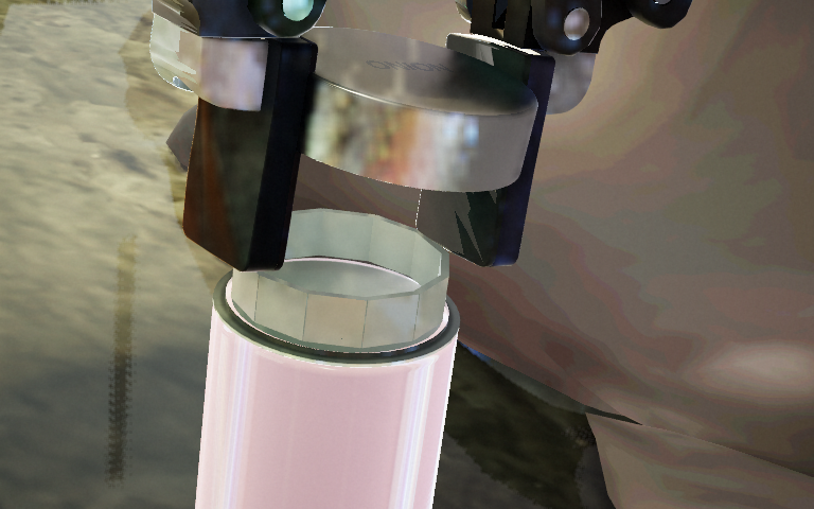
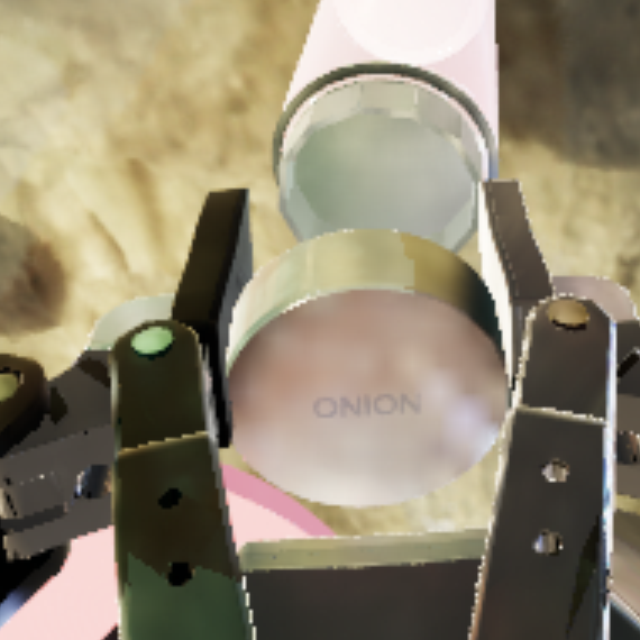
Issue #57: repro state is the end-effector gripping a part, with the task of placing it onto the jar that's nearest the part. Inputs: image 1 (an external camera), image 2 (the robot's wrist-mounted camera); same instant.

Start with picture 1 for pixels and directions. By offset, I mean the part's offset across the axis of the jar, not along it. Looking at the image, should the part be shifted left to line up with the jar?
Yes
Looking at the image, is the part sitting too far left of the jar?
No
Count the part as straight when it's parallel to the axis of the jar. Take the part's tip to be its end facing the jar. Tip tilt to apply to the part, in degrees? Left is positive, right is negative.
-6°
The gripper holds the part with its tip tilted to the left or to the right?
The tip is tilted to the left.
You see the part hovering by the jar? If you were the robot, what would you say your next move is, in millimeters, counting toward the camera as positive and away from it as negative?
-8.1 mm
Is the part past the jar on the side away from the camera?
No
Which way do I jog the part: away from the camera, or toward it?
away
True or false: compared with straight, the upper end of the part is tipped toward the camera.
False
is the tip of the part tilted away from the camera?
no
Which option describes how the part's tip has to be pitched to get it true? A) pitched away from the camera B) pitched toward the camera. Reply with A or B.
A
